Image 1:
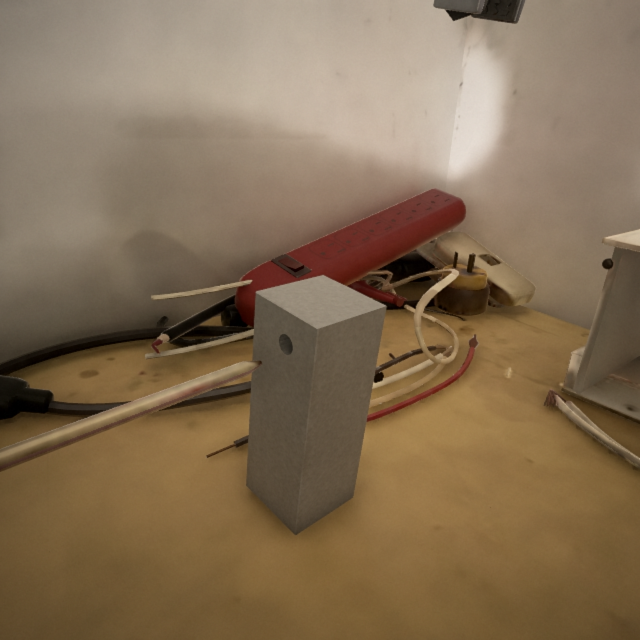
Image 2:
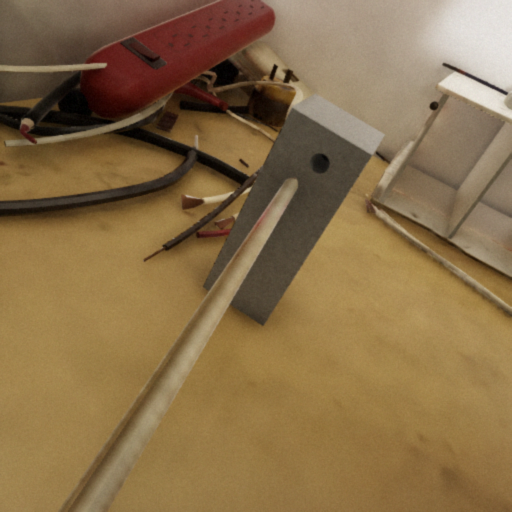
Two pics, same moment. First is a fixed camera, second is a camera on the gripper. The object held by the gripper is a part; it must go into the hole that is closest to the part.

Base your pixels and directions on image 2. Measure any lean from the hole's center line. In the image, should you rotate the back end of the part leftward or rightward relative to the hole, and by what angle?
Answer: Leftward, 6°
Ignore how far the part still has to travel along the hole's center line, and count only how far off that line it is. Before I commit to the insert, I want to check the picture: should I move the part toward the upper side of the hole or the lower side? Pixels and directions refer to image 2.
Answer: Move it toward the upper side in the picture.
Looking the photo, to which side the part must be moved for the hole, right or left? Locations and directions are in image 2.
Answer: Right
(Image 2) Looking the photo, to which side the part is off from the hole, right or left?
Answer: Left
